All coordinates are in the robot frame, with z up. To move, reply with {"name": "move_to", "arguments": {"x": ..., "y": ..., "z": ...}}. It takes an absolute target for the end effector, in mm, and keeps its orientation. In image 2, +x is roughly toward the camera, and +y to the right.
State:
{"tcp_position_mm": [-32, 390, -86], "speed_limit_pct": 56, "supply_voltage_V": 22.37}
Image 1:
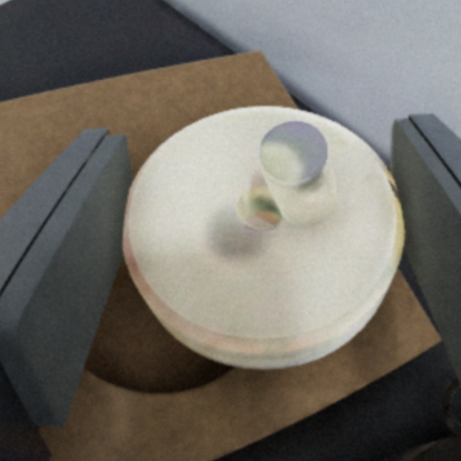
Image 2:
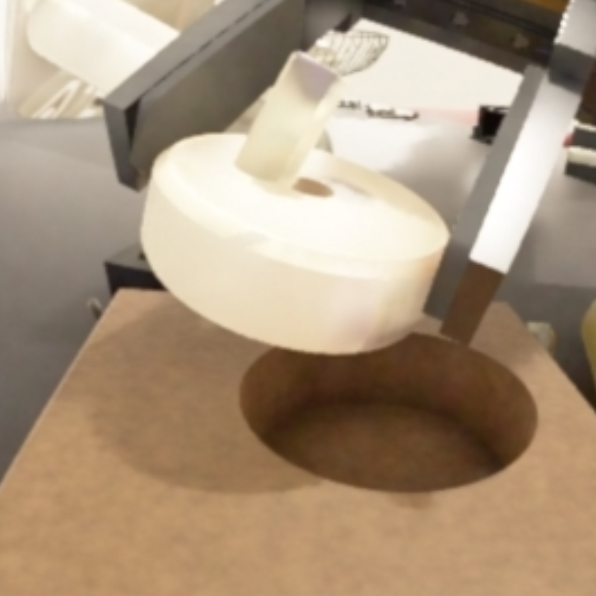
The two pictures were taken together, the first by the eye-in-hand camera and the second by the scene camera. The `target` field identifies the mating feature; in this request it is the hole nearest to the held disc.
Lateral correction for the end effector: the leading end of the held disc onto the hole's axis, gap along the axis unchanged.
{"name": "move_to", "arguments": {"x": -26, "y": 406, "z": -86}}

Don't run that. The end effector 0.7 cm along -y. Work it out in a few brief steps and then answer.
Now at [-32, 390, -86]
Move by [0, -7, 0]
x: -32 + 0 = -32
y: 390 - 7 = 383
z: -86 + 0 = -86
=> {"name": "move_to", "arguments": {"x": -32, "y": 383, "z": -86}}
